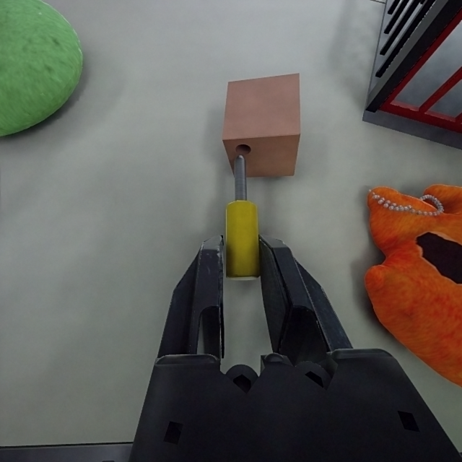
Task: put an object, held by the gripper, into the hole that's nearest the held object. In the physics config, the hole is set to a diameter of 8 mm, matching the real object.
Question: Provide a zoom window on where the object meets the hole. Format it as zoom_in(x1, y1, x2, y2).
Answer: zoom_in(190, 120, 290, 220)
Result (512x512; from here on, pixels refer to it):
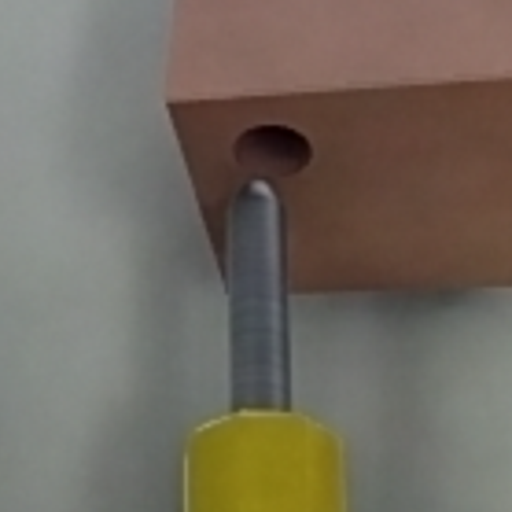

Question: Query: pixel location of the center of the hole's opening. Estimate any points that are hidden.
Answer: x=272, y=152

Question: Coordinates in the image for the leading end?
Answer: x=256, y=191

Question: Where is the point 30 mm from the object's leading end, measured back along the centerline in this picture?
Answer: x=262, y=460

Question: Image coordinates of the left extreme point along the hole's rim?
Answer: x=232, y=149

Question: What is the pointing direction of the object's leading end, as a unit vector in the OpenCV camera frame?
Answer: [0.00, -0.95, 0.32]

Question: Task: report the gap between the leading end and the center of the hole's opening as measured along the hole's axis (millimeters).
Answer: 2.5 mm

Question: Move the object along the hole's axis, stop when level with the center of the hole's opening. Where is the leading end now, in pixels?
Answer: x=257, y=170

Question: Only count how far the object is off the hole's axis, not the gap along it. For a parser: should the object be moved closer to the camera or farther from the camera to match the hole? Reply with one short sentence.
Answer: It should be moved closer to the camera.

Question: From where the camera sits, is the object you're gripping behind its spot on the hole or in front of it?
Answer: Behind

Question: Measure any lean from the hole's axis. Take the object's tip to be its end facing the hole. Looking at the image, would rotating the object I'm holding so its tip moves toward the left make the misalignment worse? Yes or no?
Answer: Yes

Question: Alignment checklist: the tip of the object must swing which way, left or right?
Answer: right

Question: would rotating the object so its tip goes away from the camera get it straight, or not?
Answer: no

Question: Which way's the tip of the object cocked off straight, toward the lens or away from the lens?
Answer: Away
